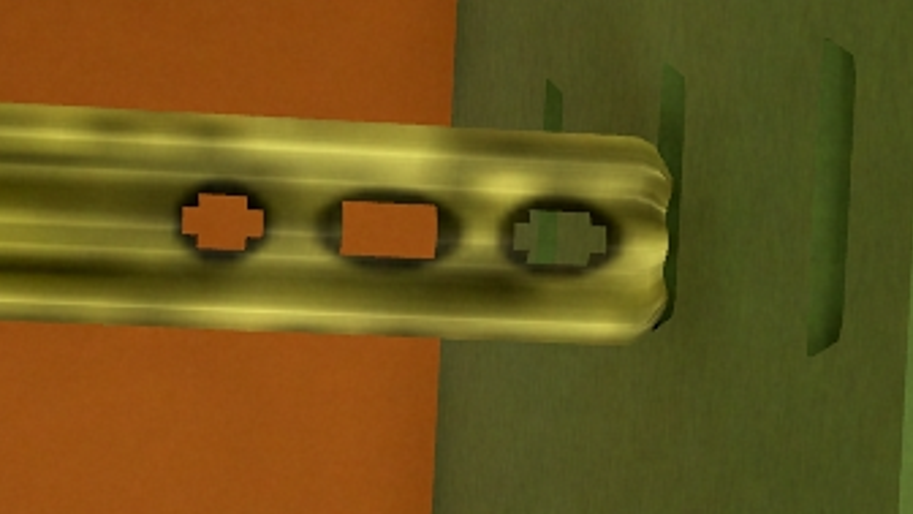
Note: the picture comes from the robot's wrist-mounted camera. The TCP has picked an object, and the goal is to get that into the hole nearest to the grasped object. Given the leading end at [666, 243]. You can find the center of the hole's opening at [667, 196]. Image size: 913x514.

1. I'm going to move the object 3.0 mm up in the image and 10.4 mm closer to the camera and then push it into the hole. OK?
Not yet. That move goes the wrong way. Tilt the object's rear end 2 deg closer to the camera, pivoting on its leading end. Move the object 3.0 mm up in the image and 10.4 mm farther from the camera. Then guide it straight in.
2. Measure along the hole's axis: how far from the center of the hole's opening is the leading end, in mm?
2.6 mm
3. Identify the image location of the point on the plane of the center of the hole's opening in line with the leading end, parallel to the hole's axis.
[705, 245]
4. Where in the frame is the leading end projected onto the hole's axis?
[630, 194]
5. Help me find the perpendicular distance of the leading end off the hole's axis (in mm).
10.8
